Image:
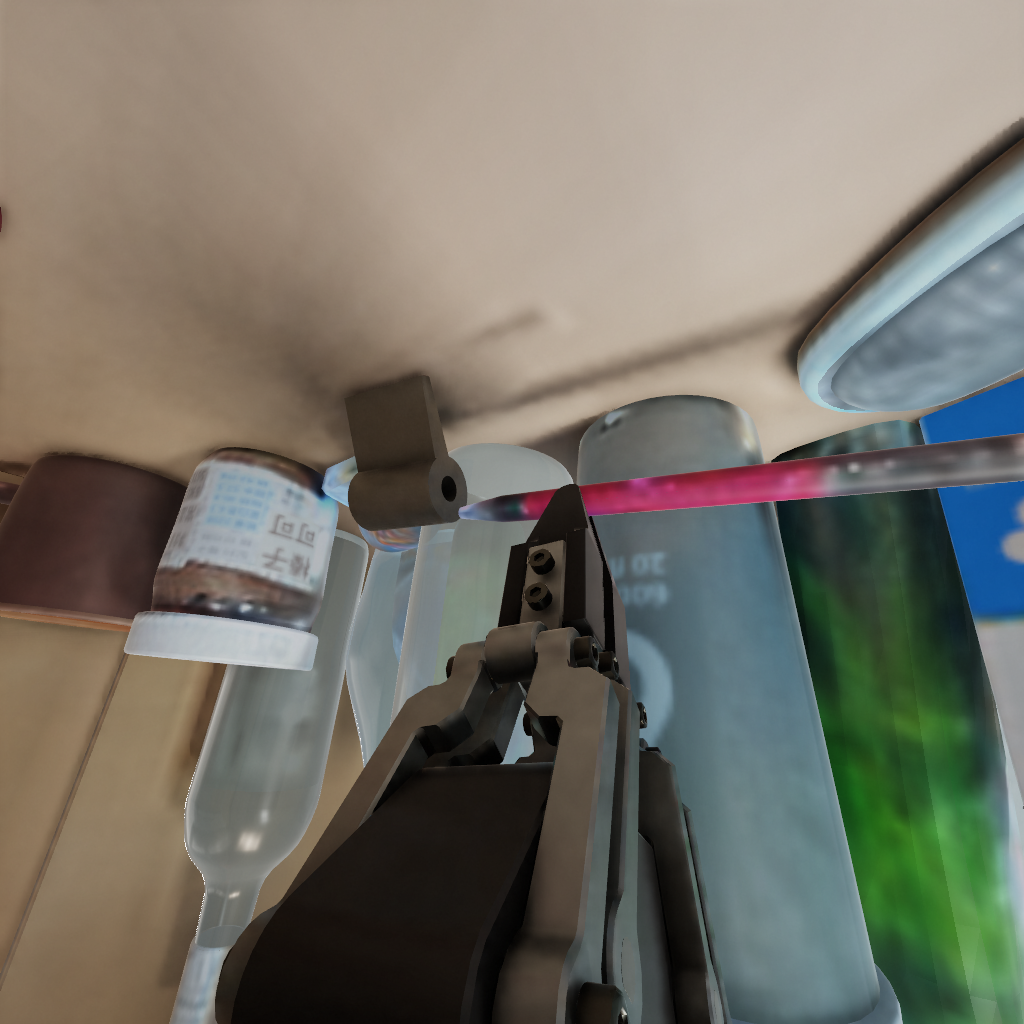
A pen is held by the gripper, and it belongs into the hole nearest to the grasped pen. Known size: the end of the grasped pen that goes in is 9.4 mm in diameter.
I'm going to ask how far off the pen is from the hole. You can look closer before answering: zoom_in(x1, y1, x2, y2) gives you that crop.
zoom_in(430, 450, 560, 580)
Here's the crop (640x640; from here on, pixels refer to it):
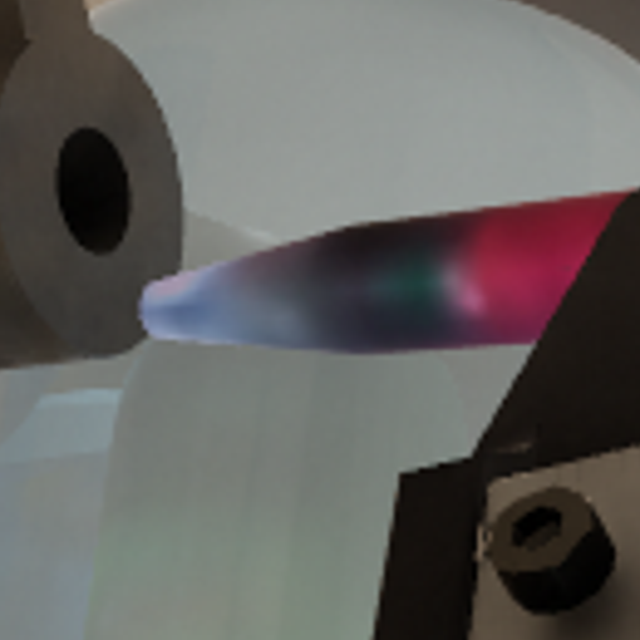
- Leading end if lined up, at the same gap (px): (161, 181)
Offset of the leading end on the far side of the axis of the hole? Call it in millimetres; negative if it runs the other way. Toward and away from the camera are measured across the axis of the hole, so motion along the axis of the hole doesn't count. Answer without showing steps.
-3
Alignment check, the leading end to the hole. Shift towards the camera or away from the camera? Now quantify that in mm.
3 mm away
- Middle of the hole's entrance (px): (94, 191)
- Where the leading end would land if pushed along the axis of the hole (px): (90, 318)
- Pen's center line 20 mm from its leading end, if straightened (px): (391, 282)
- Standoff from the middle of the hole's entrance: 6 mm
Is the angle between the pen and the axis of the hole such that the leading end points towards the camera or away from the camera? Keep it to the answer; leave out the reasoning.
Away
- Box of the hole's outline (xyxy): [56, 127, 130, 254]
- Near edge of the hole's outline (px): (57, 194)
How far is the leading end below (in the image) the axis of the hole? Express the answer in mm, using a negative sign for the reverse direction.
10
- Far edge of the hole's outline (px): (130, 187)
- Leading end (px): (158, 310)
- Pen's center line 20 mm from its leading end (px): (379, 288)
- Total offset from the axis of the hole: 10 mm
